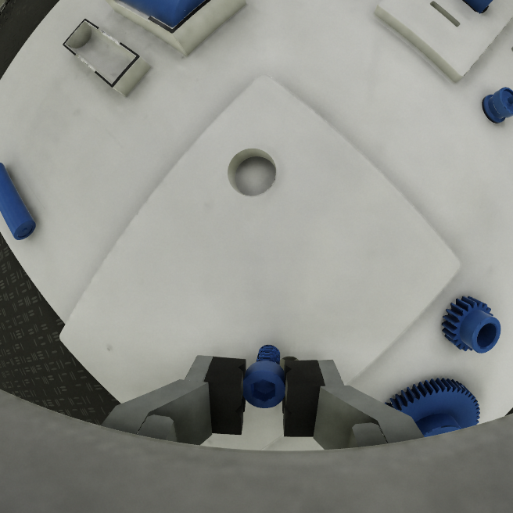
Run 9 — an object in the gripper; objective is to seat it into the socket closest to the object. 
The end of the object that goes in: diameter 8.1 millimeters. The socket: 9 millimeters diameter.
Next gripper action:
Tilt the object's back end 4 degrees away from the camera, pivoting on its leading end. Move the object 7.9 mm right and 5.5 mm away from the camera. Then push it straight in.
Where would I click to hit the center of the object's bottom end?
(269, 354)
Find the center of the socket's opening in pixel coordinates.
(289, 366)
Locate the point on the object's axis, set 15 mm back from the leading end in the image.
(266, 371)
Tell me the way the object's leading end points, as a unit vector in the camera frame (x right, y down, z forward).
[0.06, -0.04, 1.00]
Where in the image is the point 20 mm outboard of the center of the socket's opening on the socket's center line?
(288, 395)
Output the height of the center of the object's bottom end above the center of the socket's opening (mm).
1.5
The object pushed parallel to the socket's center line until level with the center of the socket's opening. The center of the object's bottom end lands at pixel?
(269, 352)
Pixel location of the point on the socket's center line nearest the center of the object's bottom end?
(289, 368)
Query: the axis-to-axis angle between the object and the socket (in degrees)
4
